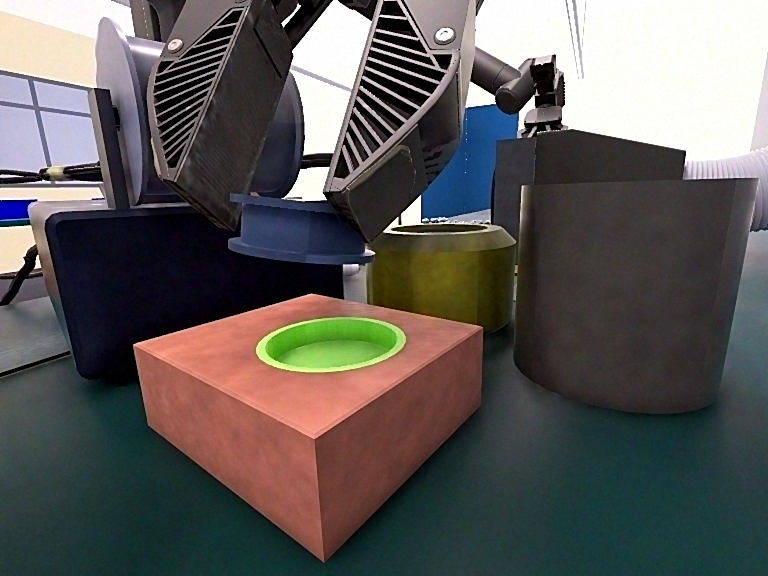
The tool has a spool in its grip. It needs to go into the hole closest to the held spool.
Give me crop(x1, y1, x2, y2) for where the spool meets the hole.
crop(160, 150, 460, 450)
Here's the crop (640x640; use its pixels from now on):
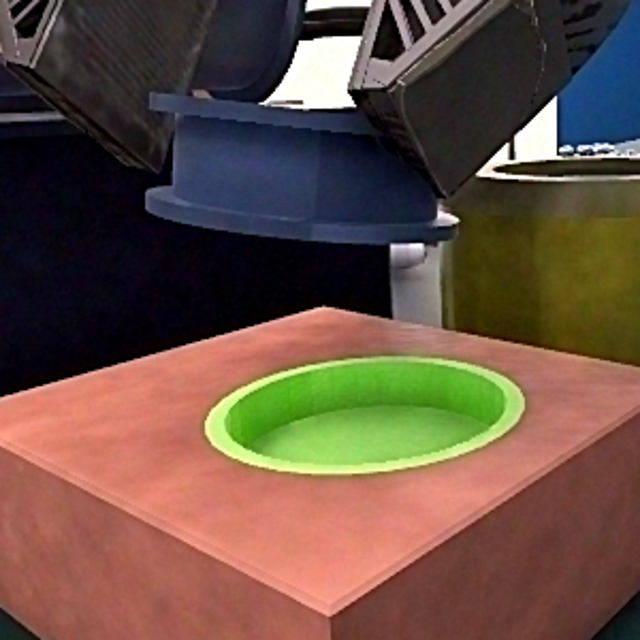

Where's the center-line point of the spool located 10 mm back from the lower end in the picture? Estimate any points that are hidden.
(313, 143)

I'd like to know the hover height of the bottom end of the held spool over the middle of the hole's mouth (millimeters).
31.1

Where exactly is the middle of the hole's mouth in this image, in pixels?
(368, 404)

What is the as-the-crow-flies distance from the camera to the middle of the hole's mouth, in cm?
13.3 cm

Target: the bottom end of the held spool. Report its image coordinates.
(307, 218)

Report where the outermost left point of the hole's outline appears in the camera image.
(224, 417)

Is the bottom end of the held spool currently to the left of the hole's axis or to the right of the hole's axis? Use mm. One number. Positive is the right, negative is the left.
-6.8

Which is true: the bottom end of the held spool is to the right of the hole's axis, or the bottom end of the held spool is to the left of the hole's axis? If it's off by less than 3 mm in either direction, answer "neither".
Left

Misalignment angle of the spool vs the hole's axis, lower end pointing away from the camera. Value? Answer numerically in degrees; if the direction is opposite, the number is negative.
-1

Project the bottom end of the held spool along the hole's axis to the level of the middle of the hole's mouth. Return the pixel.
(324, 434)

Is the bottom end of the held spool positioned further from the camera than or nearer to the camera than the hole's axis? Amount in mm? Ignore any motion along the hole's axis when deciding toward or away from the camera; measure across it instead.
10.3 mm nearer

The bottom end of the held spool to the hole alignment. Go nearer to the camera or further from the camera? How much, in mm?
10.3 mm further
